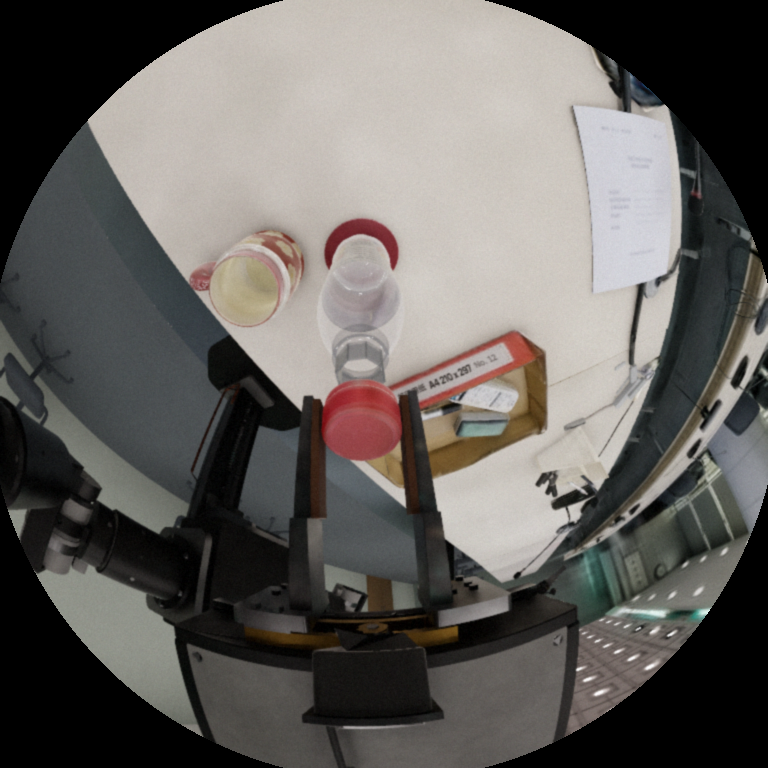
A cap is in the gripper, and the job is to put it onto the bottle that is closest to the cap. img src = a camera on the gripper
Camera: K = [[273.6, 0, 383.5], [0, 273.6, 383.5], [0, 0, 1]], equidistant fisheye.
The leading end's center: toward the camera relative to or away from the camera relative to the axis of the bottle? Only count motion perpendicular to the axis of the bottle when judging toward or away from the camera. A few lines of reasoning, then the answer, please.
Leading end at (361, 408), bottle at (360, 377)
Gap along the axis ≈ 26.7 mm
Pushed straight on, it lands at (360, 369)
Its miss has a component of 7.5 px toward the camera
Scale that way ≈ 1.51 px/mm
Offset = 7.5 / 1.51 = 5.0 mm
=> toward
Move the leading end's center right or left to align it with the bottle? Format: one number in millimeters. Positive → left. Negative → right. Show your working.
Leading end at (361, 408), bottle at (360, 377)
Gap along the axis ≈ 26.7 mm
Pushed straight on, it lands at (360, 369)
Its miss has a component of 0.5 px right
Scale that way ≈ 1.96 px/mm
Offset = 0.5 / 1.96 = 0.3 mm
=> +0.3
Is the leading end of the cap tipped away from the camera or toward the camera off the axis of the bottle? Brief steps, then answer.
Leading end at (361, 408)
10 mm back along its center line: (361, 424)
If it were straight, that would be at (361, 426)
The difference has a component of 1.7 px toward the camera
At about 1.56 px/mm, that's 1.7 / 1.56 = 1.1 mm
Its tail end leans asin(1.1 / 10) = 6° that way, so its leading end points away from the camera
=> away
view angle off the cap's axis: 41°
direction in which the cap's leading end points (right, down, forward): [-0.08, -0.58, 0.81]
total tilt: 6°
